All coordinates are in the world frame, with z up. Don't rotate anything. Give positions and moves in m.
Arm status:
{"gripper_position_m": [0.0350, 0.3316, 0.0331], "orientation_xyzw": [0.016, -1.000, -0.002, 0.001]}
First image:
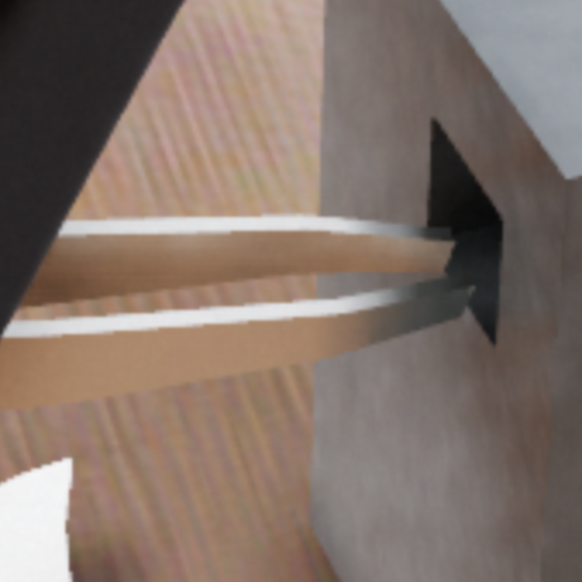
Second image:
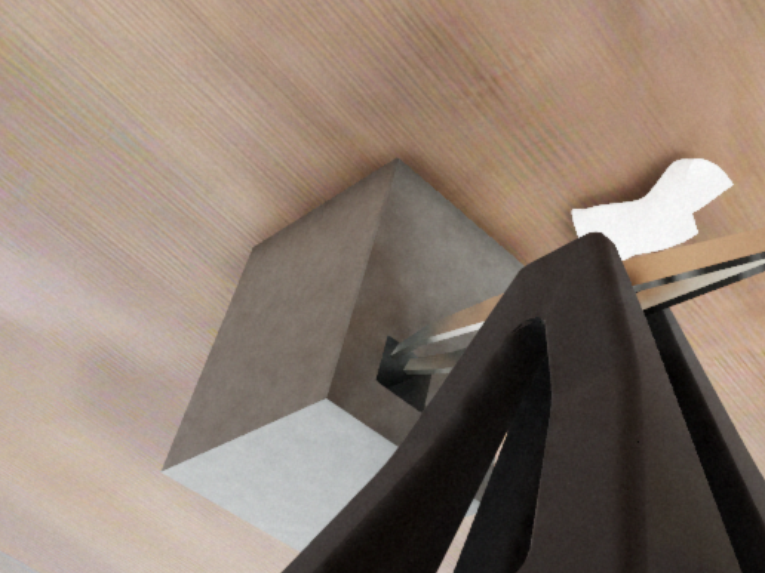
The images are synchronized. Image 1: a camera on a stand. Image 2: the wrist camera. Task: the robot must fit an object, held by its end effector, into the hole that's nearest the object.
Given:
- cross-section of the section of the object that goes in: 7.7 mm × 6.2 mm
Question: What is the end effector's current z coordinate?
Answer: 0.0331
